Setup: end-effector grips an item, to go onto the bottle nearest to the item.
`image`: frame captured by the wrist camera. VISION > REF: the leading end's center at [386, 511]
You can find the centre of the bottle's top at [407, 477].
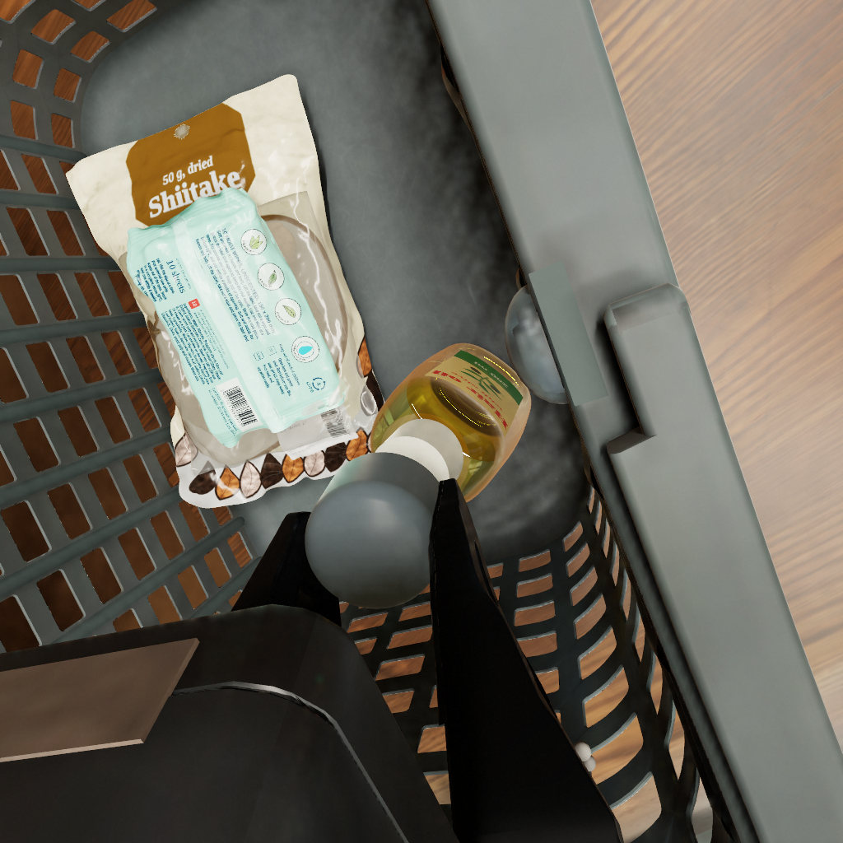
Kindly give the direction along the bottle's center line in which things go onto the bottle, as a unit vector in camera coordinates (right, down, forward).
[0.26, -0.24, 0.94]
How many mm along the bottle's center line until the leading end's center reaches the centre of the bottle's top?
33.3 mm
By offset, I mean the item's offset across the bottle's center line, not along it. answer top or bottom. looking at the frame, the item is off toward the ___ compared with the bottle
top
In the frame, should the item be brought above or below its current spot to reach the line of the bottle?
Below
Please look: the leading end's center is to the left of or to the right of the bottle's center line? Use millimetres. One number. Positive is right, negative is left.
3.7
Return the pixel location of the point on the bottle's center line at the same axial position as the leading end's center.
[373, 518]
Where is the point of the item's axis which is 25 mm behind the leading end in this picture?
[368, 556]
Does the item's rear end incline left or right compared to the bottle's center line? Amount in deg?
Right, 8.7 degrees
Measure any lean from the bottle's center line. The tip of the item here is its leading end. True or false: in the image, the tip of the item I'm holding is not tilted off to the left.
False
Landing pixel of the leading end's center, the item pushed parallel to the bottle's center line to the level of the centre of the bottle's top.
[418, 471]
